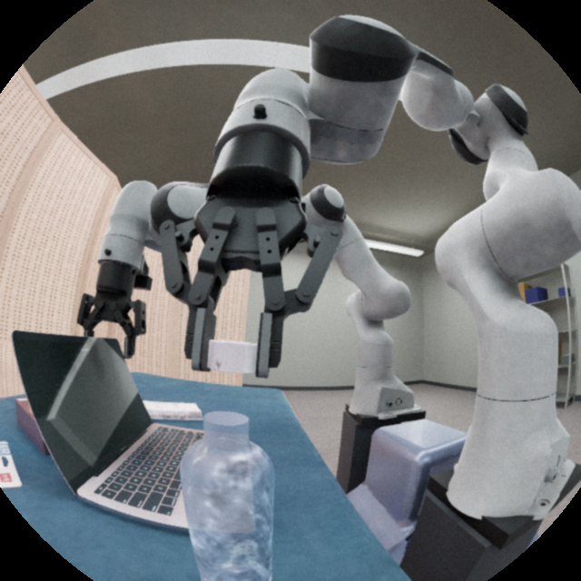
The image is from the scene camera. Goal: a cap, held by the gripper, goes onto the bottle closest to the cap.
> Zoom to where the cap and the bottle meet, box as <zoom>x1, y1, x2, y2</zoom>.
<zoom>150, 330, 280, 460</zoom>
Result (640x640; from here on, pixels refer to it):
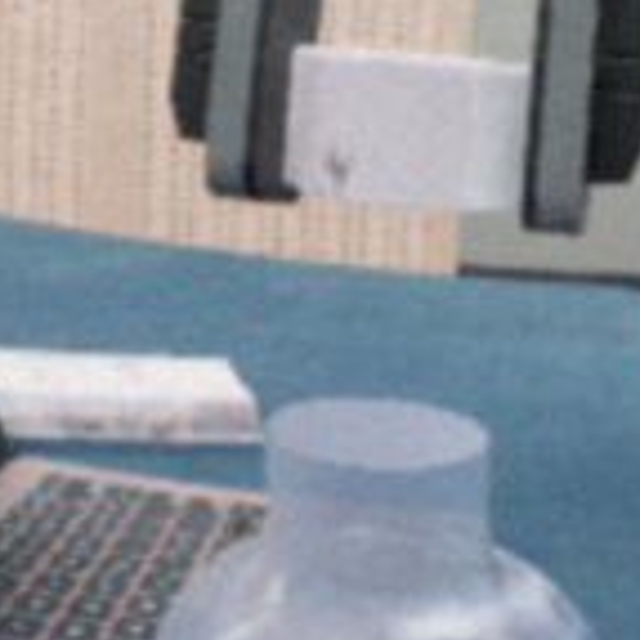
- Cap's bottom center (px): (410, 190)
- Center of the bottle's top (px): (377, 430)
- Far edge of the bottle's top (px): (379, 398)
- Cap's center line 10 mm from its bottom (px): (415, 113)
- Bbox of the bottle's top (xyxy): [264, 397, 489, 468]
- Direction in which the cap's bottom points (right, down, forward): [-0.07, 0.98, -0.20]
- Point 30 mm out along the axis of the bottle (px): (386, 182)
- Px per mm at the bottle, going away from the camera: 2.7
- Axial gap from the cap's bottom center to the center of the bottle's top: 27.3 mm
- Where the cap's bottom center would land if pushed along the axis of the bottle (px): (401, 395)
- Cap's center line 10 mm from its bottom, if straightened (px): (414, 113)
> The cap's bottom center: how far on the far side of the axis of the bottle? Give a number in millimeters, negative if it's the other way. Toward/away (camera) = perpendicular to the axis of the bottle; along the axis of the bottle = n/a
15.4
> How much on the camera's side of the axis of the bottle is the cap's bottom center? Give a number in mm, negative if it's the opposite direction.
-15.4
